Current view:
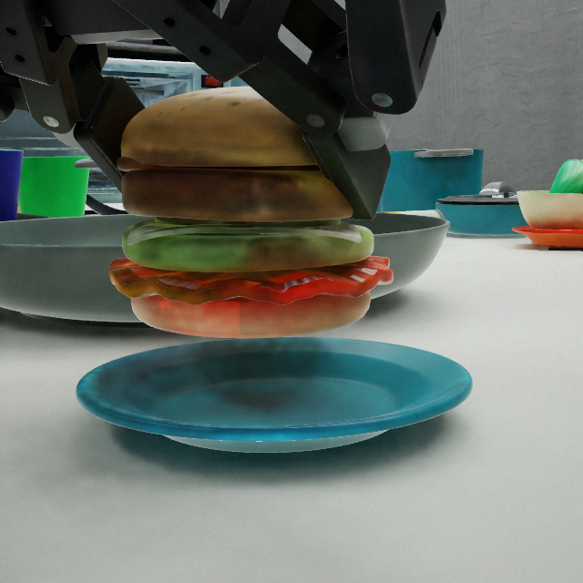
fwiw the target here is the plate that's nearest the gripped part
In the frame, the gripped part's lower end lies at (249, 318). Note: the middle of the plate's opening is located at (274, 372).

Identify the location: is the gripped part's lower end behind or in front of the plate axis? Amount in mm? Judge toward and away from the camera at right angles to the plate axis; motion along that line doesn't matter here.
Behind, 24.1 mm

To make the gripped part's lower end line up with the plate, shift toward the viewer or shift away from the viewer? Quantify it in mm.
Toward, 24.1 mm

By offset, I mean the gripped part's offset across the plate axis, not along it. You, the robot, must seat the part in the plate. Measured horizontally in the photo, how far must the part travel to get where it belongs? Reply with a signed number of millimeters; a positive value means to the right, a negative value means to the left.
+6.5 mm
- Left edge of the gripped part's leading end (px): (137, 318)
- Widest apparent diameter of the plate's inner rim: 364 px
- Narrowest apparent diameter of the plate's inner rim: 85 px
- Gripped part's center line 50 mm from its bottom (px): (249, 139)
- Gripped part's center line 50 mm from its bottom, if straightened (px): (245, 139)
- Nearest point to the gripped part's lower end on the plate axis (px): (273, 334)
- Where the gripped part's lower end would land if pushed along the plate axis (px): (250, 353)
